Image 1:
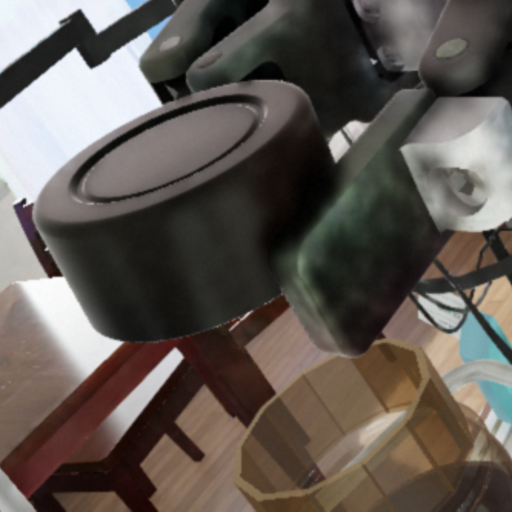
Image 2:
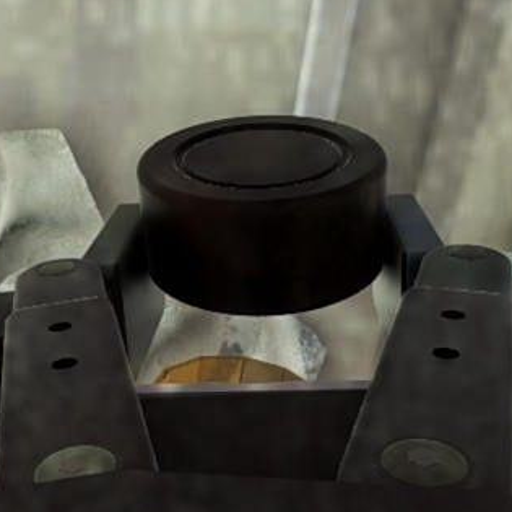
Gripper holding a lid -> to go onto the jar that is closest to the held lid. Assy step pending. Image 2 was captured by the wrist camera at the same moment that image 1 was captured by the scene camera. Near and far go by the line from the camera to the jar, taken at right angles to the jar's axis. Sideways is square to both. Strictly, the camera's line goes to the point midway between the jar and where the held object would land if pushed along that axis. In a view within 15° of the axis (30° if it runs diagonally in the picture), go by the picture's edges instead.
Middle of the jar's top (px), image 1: (329, 413)
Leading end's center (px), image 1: (219, 253)
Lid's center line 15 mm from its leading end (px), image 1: (180, 172)
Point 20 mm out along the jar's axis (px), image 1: (267, 323)
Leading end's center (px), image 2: (265, 253)
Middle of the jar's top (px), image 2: (240, 405)
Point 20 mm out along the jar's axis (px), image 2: (254, 320)
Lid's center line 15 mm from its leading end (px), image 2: (263, 177)
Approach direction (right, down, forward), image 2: [-0.14, 0.89, 0.43]
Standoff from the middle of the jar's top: 34.3 mm
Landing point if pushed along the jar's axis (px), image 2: (240, 405)
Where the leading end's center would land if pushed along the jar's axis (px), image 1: (329, 412)

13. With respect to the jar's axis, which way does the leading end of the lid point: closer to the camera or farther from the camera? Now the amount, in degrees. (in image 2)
Farther, 4 degrees

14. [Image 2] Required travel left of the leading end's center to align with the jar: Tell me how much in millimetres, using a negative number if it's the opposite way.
-0.1

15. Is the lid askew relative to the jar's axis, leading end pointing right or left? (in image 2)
Right

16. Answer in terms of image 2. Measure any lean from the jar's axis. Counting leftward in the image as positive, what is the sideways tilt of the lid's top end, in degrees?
10°
